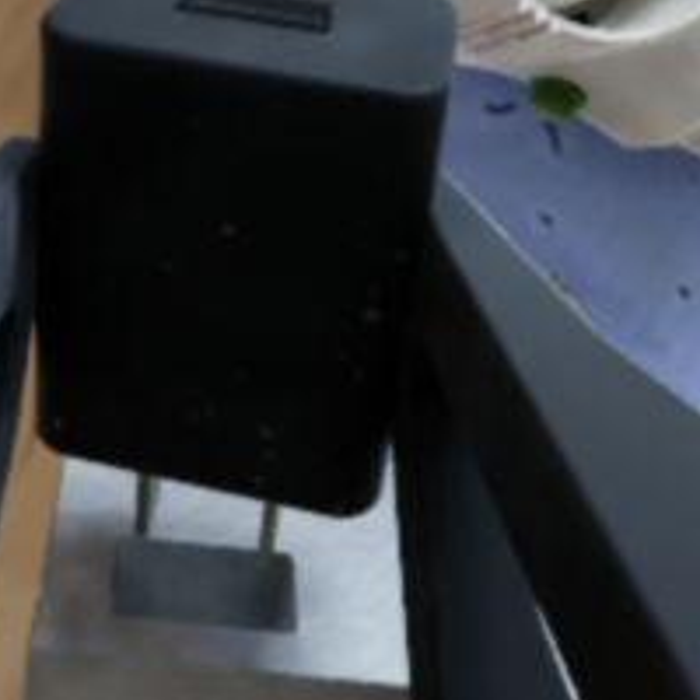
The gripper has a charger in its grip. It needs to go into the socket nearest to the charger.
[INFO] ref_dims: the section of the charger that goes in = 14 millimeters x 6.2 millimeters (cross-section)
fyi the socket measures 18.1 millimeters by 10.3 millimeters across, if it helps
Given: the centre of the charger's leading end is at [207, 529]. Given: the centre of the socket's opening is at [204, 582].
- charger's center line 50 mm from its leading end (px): [247, 106]
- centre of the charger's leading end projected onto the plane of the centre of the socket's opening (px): [205, 546]
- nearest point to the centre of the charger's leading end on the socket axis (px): [206, 564]
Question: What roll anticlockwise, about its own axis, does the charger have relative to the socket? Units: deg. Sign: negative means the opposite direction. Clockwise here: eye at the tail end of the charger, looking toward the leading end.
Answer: -11
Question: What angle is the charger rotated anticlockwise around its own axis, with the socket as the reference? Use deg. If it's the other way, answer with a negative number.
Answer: -11
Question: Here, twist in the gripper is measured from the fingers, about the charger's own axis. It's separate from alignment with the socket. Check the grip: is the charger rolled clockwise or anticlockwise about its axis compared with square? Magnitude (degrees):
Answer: clockwise, 10°
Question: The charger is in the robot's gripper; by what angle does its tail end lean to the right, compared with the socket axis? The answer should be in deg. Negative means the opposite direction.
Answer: -1
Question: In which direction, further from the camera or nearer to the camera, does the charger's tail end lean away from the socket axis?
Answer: nearer
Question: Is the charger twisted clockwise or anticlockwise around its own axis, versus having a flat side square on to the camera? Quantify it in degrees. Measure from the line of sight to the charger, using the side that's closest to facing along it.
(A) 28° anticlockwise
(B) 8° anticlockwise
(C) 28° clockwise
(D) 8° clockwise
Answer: D
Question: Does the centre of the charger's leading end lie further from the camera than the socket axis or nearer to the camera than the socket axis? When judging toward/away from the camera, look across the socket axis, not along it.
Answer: further
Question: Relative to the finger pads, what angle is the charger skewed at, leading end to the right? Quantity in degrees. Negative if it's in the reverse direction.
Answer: 0
